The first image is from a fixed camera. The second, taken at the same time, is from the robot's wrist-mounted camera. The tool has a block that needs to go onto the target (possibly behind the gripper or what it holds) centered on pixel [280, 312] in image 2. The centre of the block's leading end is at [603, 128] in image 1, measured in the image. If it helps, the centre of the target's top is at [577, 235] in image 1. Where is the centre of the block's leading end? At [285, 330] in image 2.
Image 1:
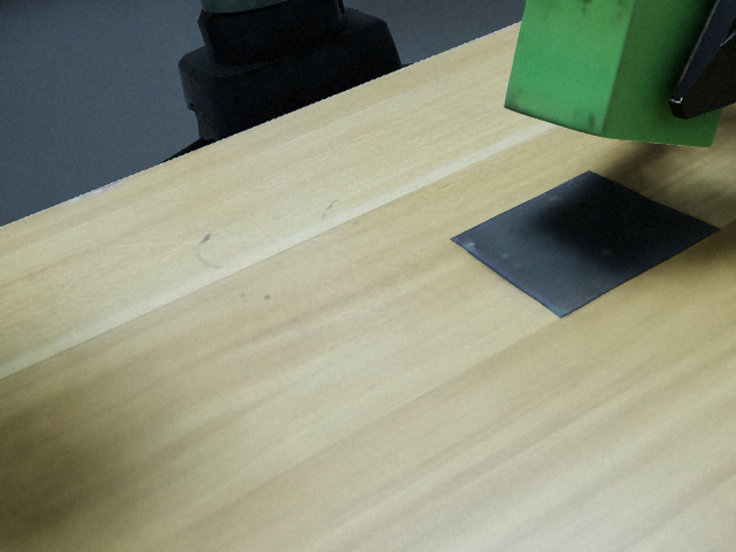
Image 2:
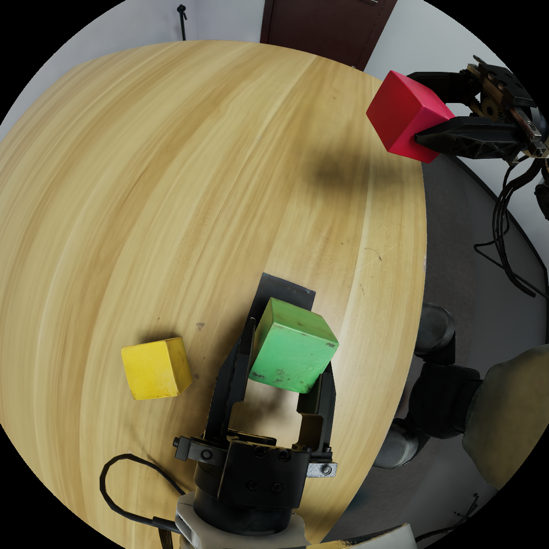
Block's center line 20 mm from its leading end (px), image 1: [623, 52]
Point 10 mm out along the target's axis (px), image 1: [576, 203]
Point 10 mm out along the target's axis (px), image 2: [282, 311]
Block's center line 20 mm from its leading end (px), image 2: [289, 345]
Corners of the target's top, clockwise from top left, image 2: [262, 271], [316, 290], [298, 351], [241, 334]
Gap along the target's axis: 25 mm
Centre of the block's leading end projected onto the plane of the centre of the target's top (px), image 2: [280, 329]
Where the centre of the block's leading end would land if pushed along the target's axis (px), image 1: [605, 210]
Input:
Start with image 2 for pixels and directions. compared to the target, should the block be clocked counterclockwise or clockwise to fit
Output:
counterclockwise
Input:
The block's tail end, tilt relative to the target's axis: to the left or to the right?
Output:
Left
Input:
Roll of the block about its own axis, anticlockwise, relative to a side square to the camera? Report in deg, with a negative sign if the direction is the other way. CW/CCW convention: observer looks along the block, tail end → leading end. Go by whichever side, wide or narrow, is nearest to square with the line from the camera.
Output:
-35
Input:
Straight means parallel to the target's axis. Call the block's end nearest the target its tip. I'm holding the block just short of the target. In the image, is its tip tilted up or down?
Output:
Up
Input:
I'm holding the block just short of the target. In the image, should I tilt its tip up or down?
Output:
Down
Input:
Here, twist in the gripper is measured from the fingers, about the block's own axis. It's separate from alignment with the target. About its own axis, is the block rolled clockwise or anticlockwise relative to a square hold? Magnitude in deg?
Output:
Clockwise, 3 deg
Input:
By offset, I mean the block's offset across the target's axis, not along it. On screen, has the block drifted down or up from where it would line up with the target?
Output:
Down
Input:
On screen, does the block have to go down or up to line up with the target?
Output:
Up
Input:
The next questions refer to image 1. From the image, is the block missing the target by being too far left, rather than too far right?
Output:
No
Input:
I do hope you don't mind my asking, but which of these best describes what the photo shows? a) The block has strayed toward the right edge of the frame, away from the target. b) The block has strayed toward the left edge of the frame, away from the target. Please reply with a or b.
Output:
a
